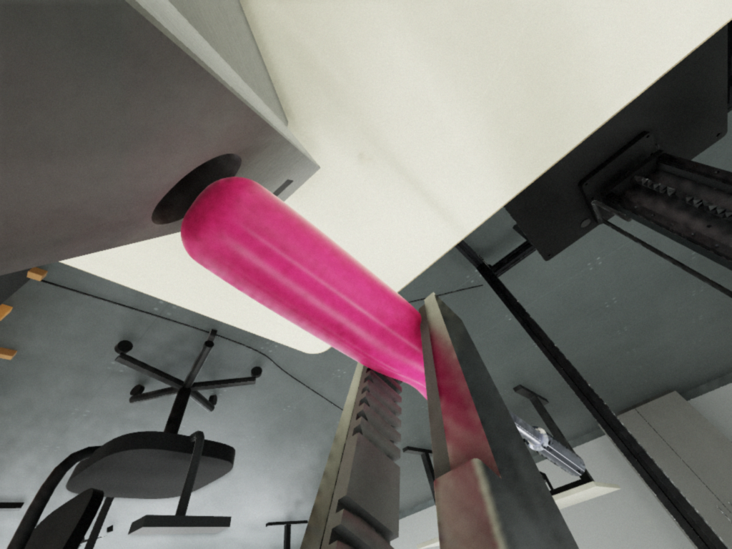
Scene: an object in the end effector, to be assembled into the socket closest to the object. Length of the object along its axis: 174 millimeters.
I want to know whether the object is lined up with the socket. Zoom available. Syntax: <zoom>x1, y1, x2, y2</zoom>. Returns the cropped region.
<zoom>20, 99, 470, 549</zoom>
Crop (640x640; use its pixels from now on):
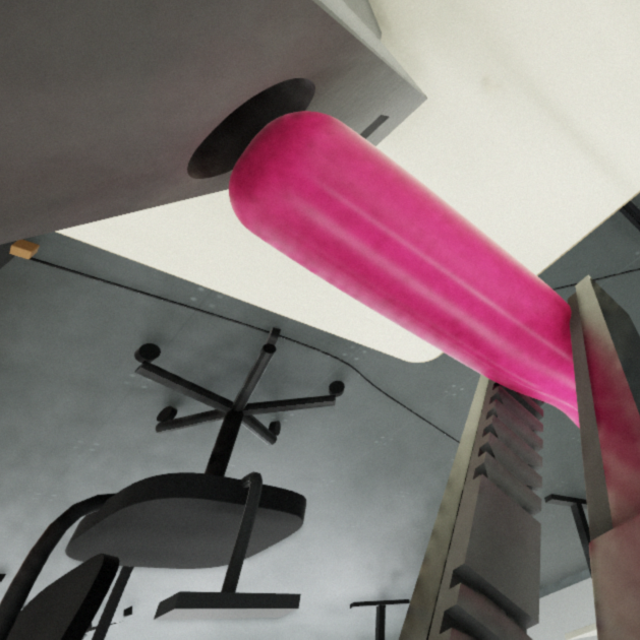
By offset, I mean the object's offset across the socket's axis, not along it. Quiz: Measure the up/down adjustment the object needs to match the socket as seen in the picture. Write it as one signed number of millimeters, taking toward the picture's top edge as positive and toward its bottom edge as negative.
+1.9 mm
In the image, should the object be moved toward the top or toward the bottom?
Top
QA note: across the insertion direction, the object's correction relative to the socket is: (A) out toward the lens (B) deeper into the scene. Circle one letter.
B
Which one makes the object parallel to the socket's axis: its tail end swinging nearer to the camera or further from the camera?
nearer
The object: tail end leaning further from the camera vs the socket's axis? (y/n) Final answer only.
yes
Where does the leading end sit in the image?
[251, 143]
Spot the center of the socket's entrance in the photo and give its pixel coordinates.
[256, 129]
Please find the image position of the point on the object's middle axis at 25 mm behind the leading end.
[393, 242]
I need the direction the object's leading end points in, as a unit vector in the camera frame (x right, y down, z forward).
[-0.73, -0.57, -0.37]
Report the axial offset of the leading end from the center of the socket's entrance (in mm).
1.9
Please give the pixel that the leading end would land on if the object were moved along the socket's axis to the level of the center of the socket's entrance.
[240, 132]
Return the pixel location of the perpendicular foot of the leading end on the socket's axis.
[266, 139]
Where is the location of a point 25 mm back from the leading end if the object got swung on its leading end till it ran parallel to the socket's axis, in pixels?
[375, 265]
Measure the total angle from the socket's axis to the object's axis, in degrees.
12
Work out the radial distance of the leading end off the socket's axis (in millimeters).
3.6
